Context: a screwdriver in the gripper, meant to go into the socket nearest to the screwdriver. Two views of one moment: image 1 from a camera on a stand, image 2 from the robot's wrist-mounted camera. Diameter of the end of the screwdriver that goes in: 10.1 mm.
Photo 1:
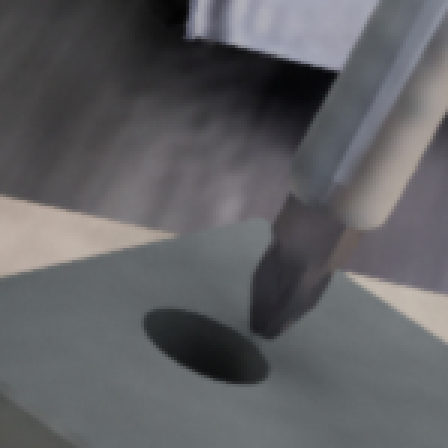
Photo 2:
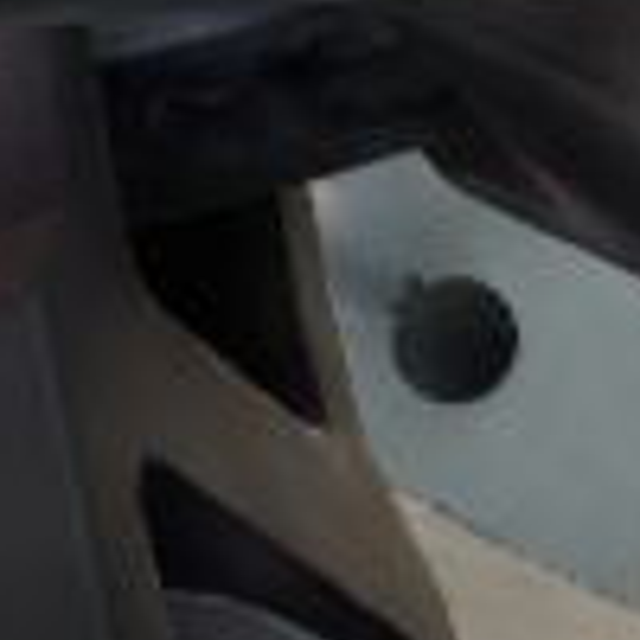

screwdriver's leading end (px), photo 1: (261, 333)
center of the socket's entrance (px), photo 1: (207, 345)
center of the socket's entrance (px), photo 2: (454, 340)
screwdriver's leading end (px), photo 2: (406, 294)
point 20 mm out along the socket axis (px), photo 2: (404, 307)
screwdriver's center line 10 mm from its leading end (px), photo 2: (370, 275)
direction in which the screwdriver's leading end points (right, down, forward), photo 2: [0.36, 0.30, 0.88]
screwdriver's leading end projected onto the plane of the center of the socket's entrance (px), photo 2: (409, 296)
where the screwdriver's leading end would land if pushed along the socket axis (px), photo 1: (254, 344)
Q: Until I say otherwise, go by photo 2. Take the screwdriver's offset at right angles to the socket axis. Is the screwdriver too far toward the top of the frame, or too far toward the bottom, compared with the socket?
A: Too far toward the top
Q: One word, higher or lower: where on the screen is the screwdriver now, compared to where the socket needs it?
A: higher
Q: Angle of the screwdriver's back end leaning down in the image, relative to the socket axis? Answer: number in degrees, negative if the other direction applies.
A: -1
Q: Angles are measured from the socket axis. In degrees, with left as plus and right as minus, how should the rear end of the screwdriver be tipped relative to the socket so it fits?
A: -5°
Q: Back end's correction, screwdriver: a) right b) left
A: a
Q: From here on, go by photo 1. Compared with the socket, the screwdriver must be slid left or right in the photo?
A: Left
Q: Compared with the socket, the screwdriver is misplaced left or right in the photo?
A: Right
